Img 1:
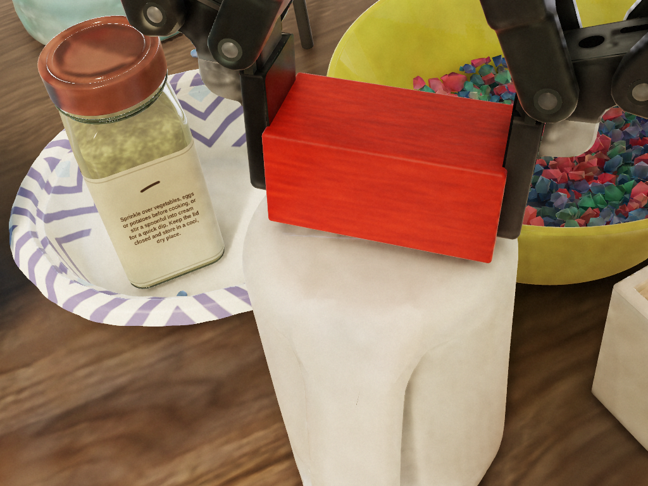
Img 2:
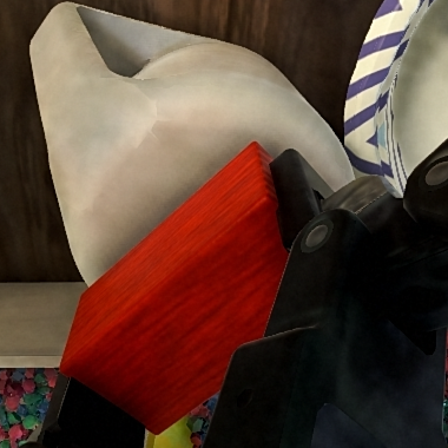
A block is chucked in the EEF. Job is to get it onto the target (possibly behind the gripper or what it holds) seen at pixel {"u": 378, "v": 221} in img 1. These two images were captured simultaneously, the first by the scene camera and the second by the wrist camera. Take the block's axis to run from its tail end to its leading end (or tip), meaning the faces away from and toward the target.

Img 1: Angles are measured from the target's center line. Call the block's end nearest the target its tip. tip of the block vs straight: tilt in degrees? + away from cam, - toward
-4°
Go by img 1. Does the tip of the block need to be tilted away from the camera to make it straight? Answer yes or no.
yes
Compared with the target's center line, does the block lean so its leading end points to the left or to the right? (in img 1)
Left
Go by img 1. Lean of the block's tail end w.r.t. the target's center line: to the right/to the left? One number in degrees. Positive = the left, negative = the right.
-6
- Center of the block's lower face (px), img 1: (389, 206)
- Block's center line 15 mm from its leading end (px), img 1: (391, 163)
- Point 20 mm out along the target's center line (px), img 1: (373, 168)
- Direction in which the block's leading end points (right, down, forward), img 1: [0.02, 0.72, 0.69]
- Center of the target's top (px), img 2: (208, 241)
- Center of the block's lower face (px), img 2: (203, 259)
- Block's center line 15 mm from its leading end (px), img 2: (204, 293)
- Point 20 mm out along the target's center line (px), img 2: (208, 275)
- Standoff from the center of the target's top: 4.8 mm
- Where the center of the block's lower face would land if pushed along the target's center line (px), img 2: (203, 251)
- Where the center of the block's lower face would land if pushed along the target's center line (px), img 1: (390, 218)
